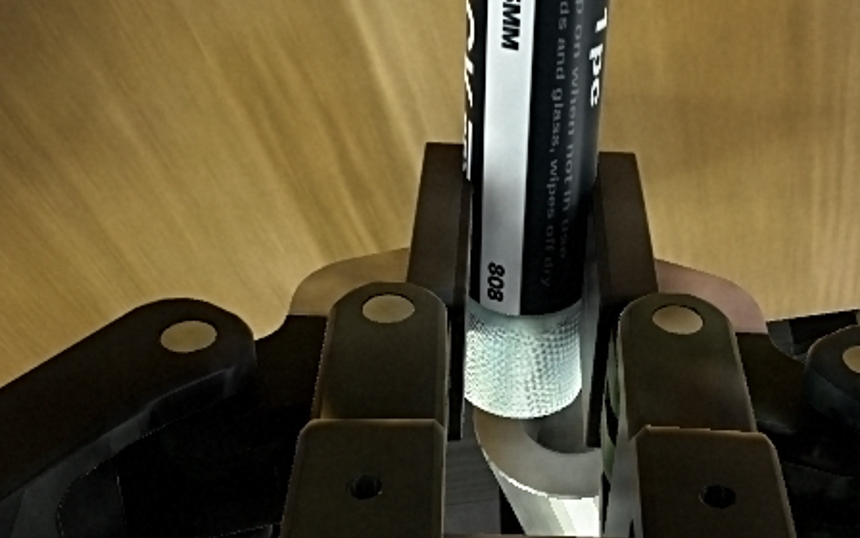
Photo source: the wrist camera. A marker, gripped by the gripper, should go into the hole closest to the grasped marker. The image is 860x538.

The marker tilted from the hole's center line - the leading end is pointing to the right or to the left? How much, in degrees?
20.0° left
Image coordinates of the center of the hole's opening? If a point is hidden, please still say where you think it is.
(579, 396)
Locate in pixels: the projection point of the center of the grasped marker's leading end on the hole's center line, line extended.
(564, 355)
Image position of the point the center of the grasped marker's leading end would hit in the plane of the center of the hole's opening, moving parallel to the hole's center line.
(536, 419)
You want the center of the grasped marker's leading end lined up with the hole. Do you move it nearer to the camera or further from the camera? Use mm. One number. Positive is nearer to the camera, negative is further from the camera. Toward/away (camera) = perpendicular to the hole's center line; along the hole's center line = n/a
-1
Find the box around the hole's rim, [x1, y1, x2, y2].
[516, 342, 643, 453]
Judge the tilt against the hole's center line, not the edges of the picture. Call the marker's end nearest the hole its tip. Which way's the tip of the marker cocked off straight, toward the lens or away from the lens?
Toward
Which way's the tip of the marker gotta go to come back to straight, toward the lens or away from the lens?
Away
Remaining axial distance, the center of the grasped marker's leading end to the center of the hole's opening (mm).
12 mm
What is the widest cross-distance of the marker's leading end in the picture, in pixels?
124
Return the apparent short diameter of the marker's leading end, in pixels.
76
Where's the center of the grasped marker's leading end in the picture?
(519, 379)
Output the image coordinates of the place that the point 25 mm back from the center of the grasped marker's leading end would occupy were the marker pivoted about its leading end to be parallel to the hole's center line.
(475, 277)
